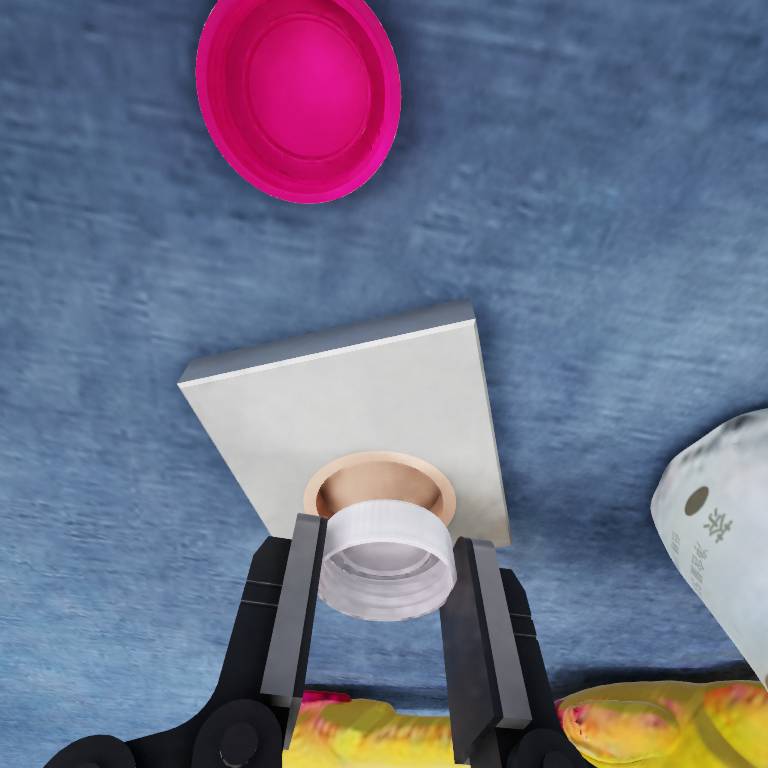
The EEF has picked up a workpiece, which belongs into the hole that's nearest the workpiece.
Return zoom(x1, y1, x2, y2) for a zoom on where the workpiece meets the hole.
zoom(260, 410, 520, 670)
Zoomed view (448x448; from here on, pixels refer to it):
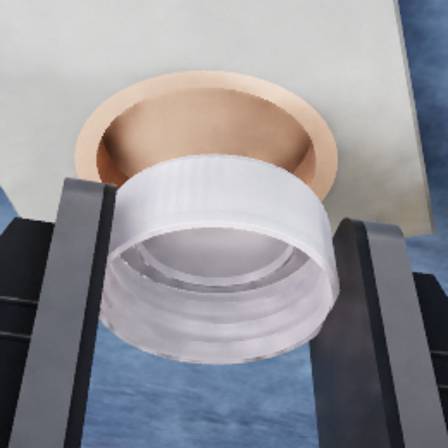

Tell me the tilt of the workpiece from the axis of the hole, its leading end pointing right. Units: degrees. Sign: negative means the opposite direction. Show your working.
Leading end at [215, 225]
10 mm back along its center line: [214, 289]
If it were straight, that would be at [215, 289]
The difference has a component of 0.4 px left
At about 7.6 px/mm, that's 0.4 / 7.6 = 0.1 mm
Its rear end leans asin(0.1 / 10) = 1° that way, so its leading end points right
Final answer: 1

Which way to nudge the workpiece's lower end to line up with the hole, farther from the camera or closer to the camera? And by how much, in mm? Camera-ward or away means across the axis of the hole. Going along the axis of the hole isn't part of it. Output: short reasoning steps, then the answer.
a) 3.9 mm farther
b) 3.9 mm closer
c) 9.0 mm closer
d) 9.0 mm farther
Leading end at [215, 225], hole at [206, 166]
Gap along the axis ≈ 18.1 mm
Pushed straight in, it lands at [216, 129]
Its miss has a component of 37.5 px closer to the camera
Scale that way ≈ 4.18 px/mm
Offset = 37.5 / 4.18 = 9.0 mm
Final answer: d
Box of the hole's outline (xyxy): [97, 87, 316, 233]
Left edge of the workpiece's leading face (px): [102, 223]
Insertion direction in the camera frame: [0.01, -0.58, 0.81]
